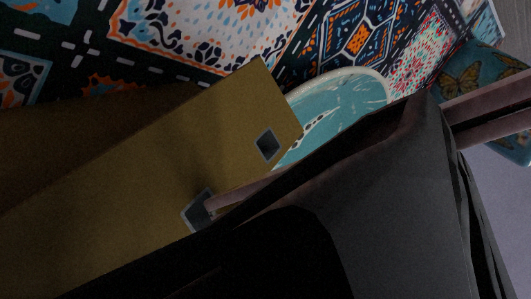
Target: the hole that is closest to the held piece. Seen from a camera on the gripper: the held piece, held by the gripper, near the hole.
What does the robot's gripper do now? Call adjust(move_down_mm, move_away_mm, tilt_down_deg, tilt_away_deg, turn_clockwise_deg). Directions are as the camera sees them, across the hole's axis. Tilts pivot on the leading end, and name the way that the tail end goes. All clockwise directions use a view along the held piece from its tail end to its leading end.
adjust(-0.1, -3.6, -1, 8, -12)
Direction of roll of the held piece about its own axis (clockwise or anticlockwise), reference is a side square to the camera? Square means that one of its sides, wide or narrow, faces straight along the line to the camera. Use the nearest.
Anticlockwise
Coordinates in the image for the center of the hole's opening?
[203, 213]
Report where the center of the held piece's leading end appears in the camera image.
[216, 208]
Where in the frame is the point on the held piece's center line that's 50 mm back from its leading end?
[356, 158]
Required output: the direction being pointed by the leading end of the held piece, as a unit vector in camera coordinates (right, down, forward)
[-0.68, 0.31, 0.67]
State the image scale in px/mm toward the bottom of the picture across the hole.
3.5
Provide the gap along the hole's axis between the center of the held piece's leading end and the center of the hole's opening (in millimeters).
1.8 mm
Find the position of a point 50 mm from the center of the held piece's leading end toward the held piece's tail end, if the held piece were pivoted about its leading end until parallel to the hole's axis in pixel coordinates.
[368, 151]
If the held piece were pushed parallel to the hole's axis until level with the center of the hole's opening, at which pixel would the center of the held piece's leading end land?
[212, 210]
